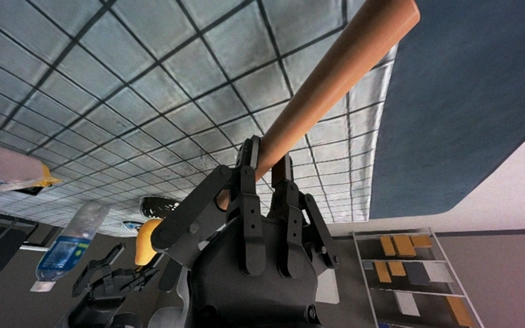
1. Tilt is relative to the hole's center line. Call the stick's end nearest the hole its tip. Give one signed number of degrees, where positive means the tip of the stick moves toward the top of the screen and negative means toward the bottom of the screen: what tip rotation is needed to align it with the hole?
5
